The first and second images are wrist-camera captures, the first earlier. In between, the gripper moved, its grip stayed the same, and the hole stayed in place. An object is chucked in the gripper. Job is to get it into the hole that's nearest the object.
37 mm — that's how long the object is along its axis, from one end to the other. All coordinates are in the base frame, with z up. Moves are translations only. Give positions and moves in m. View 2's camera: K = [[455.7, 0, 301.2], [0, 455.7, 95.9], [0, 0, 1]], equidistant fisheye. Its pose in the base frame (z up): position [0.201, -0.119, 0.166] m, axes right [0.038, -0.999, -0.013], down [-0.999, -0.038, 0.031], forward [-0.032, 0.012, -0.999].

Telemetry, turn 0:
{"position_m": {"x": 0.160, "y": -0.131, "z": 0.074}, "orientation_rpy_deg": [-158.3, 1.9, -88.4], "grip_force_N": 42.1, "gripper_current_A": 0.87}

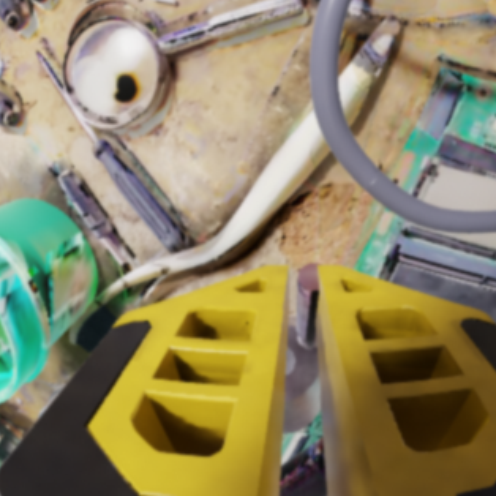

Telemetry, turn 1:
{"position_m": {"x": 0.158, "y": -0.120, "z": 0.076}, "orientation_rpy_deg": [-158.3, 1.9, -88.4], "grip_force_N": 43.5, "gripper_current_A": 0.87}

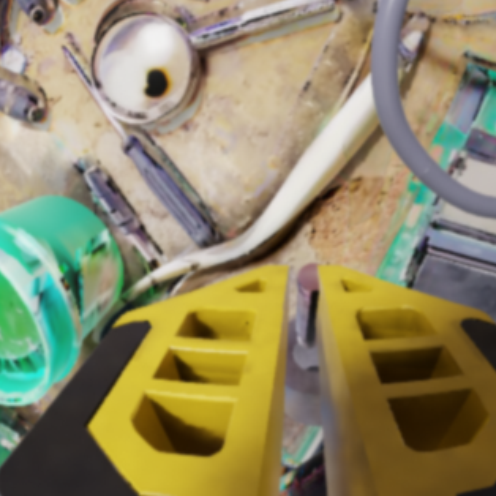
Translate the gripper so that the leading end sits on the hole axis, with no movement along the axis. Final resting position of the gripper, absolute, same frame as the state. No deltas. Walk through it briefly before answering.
Now at {"x": 0.158, "y": -0.120, "z": 0.076}
Move by {"x": 0.000, "y": -0.002, "z": 0.000}
x: 0.158 + 0.000 = 0.158
y: -0.120 - 0.002 = -0.122
z: 0.076 + 0.000 = 0.076
Answer: {"x": 0.158, "y": -0.122, "z": 0.076}
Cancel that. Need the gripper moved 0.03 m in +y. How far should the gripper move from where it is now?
{"x": 0.000, "y": 0.030, "z": 0.000}
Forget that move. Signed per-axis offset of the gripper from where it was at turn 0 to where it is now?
{"x": -0.002, "y": 0.011, "z": 0.002}
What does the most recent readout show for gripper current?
0.87 A
